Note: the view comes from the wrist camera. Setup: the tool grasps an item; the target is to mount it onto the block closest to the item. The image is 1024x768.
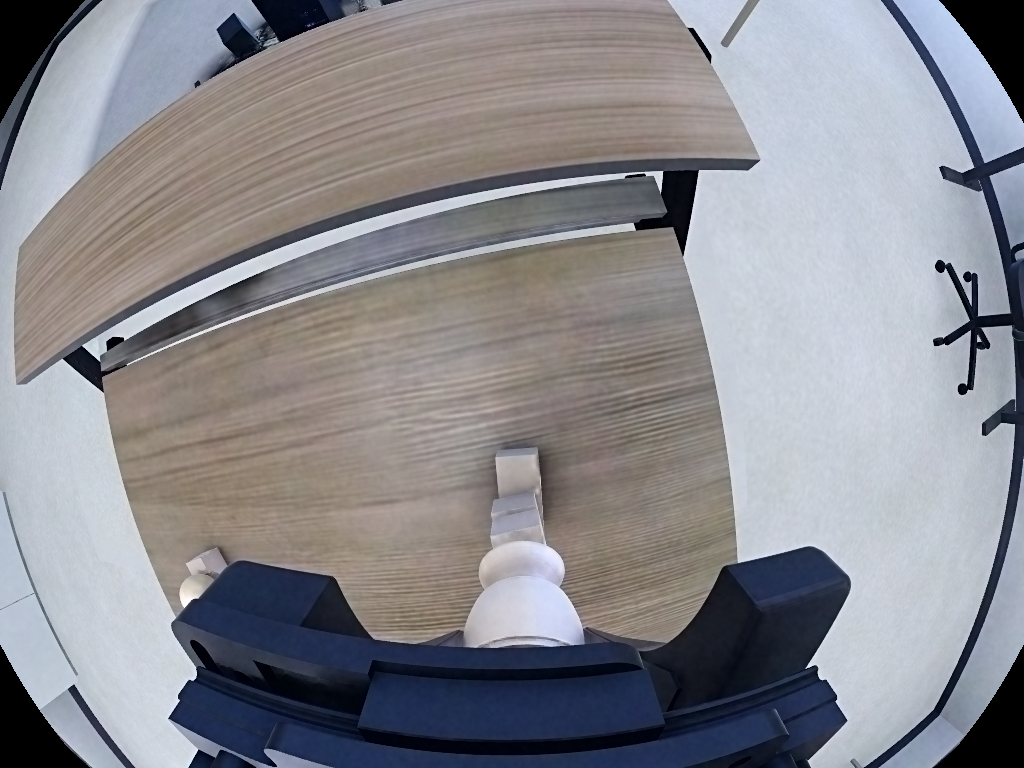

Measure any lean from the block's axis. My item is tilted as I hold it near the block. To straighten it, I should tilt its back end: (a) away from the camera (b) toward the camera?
b
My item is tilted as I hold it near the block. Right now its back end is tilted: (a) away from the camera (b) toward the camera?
a
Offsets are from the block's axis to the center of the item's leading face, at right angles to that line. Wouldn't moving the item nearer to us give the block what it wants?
No
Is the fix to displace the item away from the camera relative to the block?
Yes
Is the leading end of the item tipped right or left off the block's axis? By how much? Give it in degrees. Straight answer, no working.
Right, 1°
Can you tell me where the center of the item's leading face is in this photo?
(521, 571)
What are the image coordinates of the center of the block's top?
(520, 554)
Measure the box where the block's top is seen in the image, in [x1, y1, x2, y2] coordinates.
[488, 525, 551, 580]
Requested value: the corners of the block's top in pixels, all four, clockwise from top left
(488, 537), (540, 525), (551, 570), (502, 580)
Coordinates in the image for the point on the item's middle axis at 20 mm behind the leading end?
(522, 601)
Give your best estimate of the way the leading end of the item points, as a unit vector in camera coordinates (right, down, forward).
[0.00, -0.29, 0.96]
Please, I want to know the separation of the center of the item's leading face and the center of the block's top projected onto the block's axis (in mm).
34.3 mm
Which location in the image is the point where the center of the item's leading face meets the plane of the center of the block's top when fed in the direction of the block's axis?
(520, 542)
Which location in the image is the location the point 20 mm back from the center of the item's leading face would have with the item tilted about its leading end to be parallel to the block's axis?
(522, 593)
